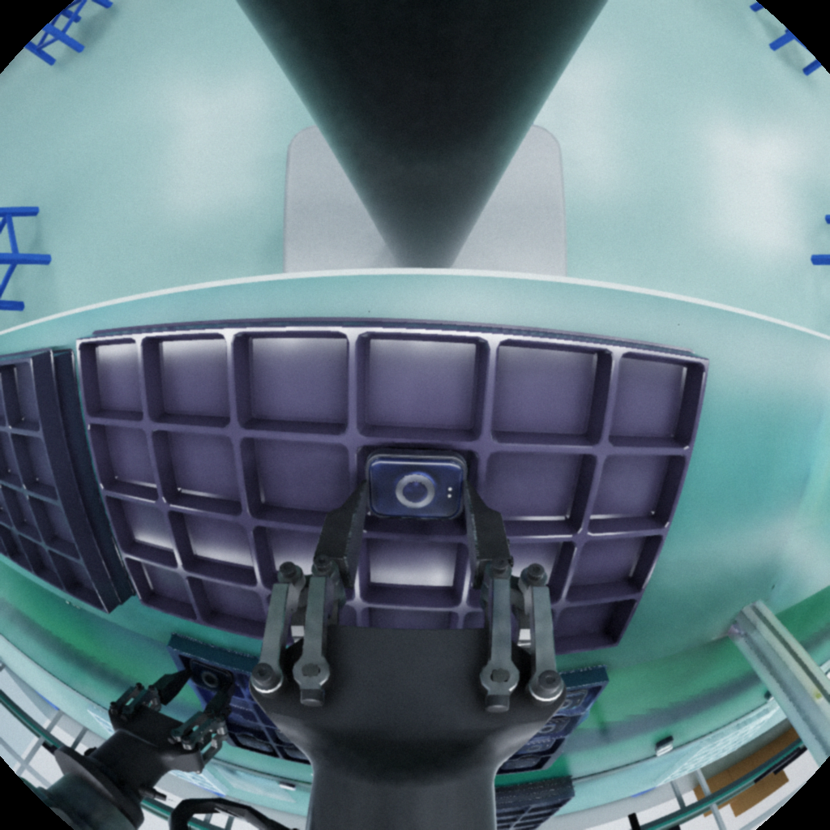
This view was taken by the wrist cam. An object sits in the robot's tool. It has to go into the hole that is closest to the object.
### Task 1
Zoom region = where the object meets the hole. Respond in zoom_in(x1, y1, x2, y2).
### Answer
zoom_in(290, 370, 500, 580)
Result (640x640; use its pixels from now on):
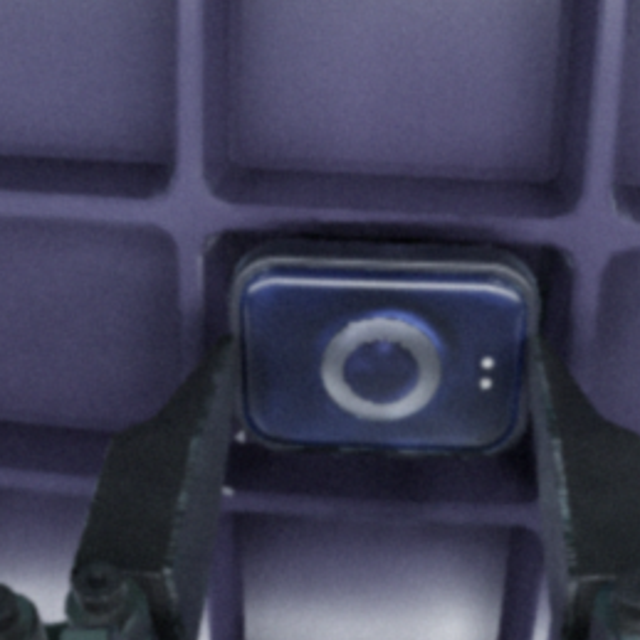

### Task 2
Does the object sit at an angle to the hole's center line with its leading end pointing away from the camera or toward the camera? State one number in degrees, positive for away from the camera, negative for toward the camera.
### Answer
-4

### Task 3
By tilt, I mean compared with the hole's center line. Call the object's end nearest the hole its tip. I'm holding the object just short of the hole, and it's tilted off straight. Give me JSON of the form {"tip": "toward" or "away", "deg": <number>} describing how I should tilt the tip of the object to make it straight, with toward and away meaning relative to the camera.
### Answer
{"tip": "away", "deg": 4}

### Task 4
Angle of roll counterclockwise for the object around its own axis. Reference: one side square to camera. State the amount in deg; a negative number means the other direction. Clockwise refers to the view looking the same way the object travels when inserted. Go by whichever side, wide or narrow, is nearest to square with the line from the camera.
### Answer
2

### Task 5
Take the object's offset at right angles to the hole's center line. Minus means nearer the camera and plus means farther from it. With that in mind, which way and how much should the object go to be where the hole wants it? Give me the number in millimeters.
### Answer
+12.3 mm

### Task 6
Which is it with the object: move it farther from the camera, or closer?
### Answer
Move it farther from the camera, 12.3 mm.
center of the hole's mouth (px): [383, 378]
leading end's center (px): [383, 341]
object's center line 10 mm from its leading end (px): [381, 370]
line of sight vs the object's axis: 29°
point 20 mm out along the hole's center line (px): [380, 432]
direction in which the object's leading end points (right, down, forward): [0.03, -0.32, 0.95]
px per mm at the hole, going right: 5.4
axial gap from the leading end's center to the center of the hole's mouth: 9.5 mm
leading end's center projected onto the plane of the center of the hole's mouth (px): [384, 319]
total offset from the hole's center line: 12.3 mm
